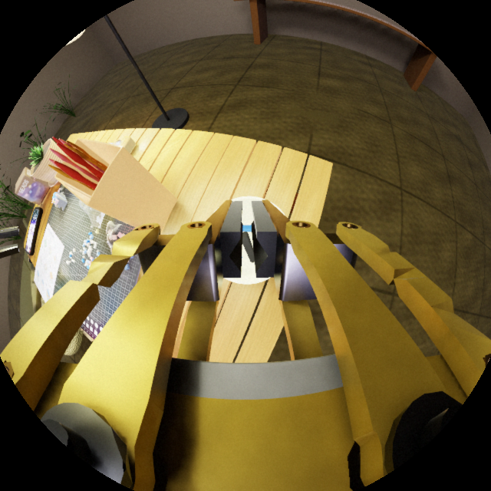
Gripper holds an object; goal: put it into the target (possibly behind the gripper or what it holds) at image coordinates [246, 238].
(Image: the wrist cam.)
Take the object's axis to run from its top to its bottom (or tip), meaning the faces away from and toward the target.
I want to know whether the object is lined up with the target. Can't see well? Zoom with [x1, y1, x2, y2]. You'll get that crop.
[160, 150, 340, 330]
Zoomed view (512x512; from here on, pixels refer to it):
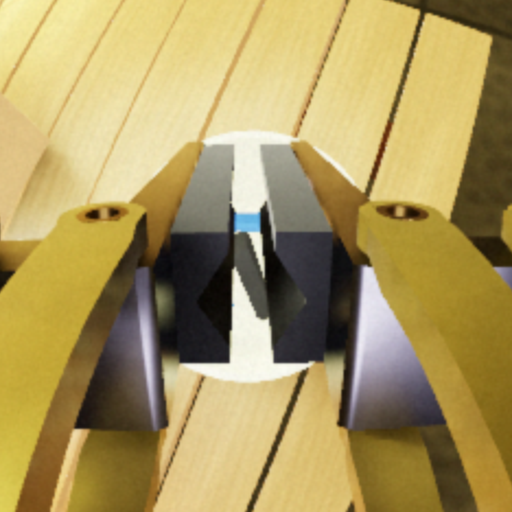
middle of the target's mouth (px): (246, 250)
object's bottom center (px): (247, 224)
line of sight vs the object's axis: 15.3°
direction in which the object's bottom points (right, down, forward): [0.01, 0.18, 0.98]
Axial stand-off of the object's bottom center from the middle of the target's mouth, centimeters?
Can't tell exactly from nearly end-on: probably 4.50 to 6.60 cm. A side view would help.
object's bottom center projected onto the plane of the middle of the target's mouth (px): (262, 264)
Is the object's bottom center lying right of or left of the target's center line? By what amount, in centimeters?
right, 0.55 cm
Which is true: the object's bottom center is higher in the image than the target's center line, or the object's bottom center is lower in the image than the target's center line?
lower
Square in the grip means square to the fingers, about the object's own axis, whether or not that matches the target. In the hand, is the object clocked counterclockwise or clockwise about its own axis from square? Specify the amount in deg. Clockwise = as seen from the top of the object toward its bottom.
clockwise, 1.0°
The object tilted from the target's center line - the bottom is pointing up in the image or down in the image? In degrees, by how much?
Can't tell exactly from this view: probably between 8.0° up and 29.0° down. A closer look or another angle would help.
